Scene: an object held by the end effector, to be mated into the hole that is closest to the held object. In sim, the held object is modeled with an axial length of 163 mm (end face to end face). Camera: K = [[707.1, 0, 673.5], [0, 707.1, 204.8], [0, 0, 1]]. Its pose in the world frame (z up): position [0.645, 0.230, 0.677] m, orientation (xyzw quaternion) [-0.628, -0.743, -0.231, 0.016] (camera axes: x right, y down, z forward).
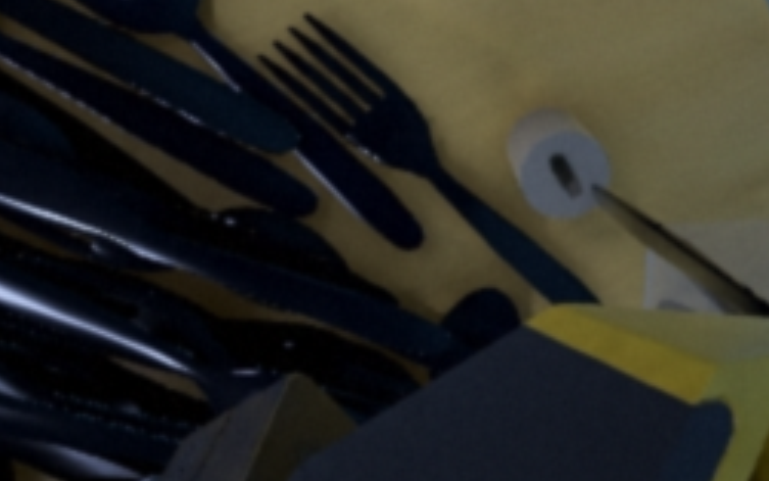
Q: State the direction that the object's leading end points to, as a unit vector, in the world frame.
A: [0.09, -0.08, -0.99]
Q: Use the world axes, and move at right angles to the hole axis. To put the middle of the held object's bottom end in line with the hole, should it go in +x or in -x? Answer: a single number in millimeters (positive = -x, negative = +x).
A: +1
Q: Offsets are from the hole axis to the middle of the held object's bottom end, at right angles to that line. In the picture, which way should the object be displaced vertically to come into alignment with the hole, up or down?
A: Up
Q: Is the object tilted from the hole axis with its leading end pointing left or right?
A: Left
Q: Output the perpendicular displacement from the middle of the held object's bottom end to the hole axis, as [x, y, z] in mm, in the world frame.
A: [-1.1, -6.9, 0.0]
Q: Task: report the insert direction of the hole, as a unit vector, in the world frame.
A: [0.00, 0.00, -1.00]
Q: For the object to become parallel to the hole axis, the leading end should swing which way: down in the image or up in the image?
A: Up
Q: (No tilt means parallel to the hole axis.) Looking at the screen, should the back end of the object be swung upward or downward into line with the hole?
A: downward
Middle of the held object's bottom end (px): [596, 195]
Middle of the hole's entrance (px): [566, 176]
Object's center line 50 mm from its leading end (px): [665, 246]
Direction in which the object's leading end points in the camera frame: [-0.41, -0.24, 0.88]
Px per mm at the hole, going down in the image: 3.2
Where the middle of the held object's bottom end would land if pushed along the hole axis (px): [587, 182]
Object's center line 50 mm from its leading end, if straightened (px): [645, 264]
